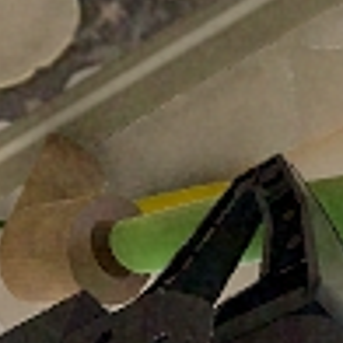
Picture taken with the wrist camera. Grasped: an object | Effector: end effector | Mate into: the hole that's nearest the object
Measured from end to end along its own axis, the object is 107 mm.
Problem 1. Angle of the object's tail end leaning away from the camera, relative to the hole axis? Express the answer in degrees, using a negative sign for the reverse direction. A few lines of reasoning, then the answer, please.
If it were straight, the object would be seen about 37° from end-on
It's seen about 35° from end-on
Its tail end leans 37 - 35 = 2° closer to the camera, so its leading end points farther from the camera
Answer: -2
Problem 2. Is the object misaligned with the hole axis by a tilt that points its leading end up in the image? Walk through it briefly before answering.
Leading end at (124, 248)
50 mm back along its center line: (249, 226)
If it were straight, that would be at (258, 238)
The difference has a component of 12.3 px up in the image
At about 4.5 px/mm, that's 12.3 / 4.5 = 2.7 mm
Its tail end leans asin(2.7 / 50) = 3° that way, so its leading end points down in the image
Answer: no
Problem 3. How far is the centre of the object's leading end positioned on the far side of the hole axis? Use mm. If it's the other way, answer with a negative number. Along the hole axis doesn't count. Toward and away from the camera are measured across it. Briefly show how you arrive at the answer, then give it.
Leading end at (124, 248), hole at (112, 249)
Gap along the axis ≈ 5.0 mm
Pushed straight in, it lands at (114, 249)
Its miss has a component of 1.3 px farther from the camera
Scale that way ≈ 2.92 px/mm
Offset = 1.3 / 2.92 = 0.4 mm
Answer: +0.4
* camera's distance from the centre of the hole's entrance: 23.7 cm
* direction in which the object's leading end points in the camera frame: [-0.59, 0.26, 0.76]
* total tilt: 4°
